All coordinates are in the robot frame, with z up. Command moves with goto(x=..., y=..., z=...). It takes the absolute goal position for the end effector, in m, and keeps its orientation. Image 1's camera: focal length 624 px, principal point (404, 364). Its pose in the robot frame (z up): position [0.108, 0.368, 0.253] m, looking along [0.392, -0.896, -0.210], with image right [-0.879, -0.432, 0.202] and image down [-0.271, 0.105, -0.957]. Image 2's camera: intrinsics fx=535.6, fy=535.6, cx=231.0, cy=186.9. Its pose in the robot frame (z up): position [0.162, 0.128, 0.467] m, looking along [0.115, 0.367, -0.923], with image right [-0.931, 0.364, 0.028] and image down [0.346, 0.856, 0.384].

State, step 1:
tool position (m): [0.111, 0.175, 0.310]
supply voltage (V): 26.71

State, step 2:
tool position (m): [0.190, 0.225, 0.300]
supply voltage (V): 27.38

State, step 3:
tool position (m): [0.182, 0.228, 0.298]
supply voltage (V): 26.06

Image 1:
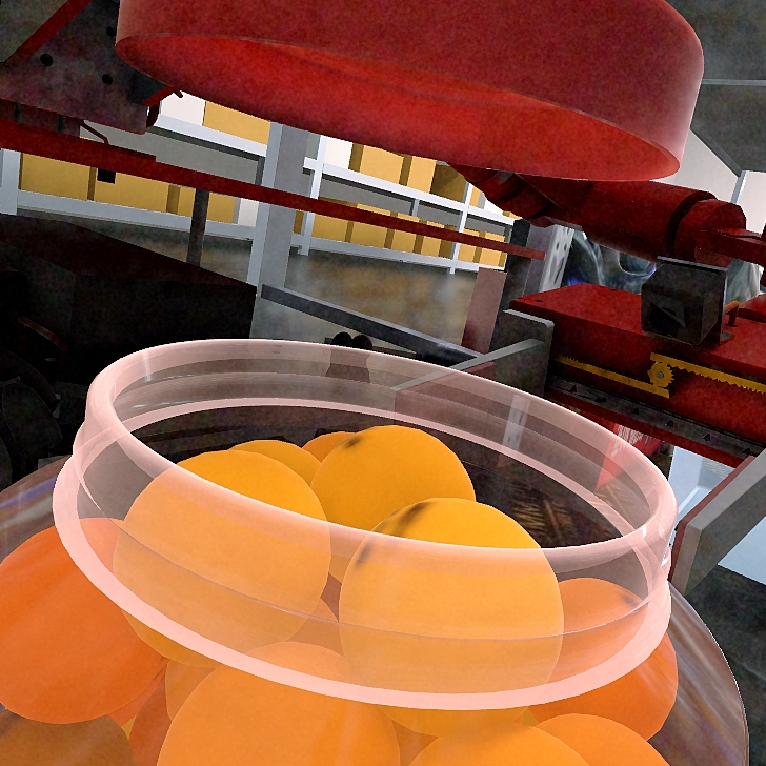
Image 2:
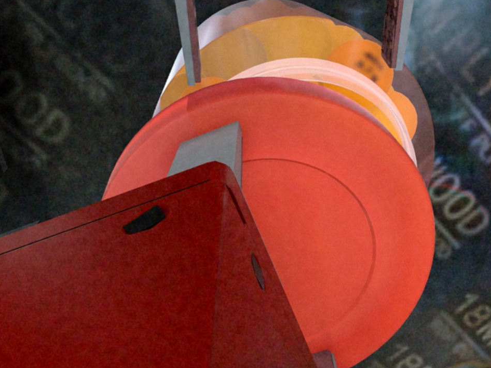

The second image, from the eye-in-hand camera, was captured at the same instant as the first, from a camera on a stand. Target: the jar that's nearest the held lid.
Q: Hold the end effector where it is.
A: goto(x=0.182, y=0.228, z=0.298)
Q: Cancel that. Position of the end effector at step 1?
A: [0.111, 0.175, 0.310]
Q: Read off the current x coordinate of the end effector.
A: 0.182 m
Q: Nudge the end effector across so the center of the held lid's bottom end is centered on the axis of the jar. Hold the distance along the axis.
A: goto(x=0.162, y=0.245, z=0.298)
